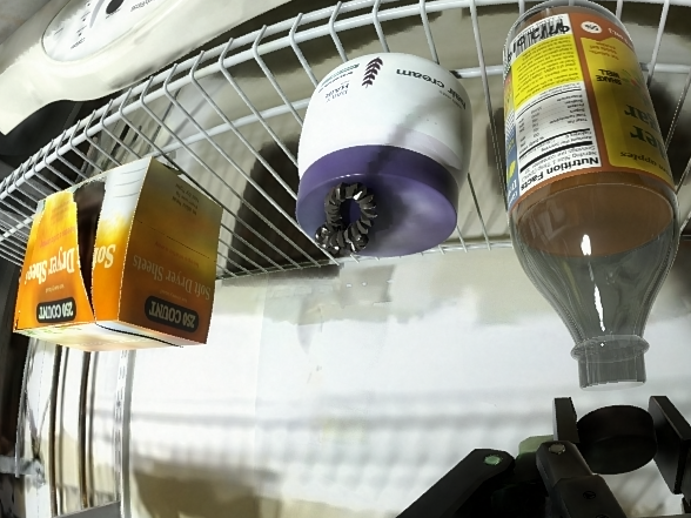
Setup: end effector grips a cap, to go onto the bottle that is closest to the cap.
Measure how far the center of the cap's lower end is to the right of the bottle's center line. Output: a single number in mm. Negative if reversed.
-0.8

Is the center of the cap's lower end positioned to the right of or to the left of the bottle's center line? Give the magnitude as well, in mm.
Left, 0.8 mm

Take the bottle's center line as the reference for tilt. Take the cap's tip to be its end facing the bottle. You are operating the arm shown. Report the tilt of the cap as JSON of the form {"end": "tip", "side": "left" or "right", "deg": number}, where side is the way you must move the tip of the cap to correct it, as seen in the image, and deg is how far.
{"end": "tip", "side": "right", "deg": 4}

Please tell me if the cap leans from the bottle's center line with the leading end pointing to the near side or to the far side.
Far side

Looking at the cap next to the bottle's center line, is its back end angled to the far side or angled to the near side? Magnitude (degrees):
Near side, 30 deg

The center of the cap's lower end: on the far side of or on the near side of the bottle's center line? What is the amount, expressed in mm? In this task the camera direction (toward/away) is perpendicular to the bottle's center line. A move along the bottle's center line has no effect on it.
Unclear from this view: probably between 0.0 mm and 14.0 mm to the far side. I'd look again from closer, or from another side.

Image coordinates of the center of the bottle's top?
[612, 387]

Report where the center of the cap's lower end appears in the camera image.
[613, 427]

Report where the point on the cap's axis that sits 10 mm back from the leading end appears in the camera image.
[616, 450]

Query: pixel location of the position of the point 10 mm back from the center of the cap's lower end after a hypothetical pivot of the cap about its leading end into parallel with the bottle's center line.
[615, 454]

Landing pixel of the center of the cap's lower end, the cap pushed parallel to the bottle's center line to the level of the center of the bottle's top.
[610, 389]
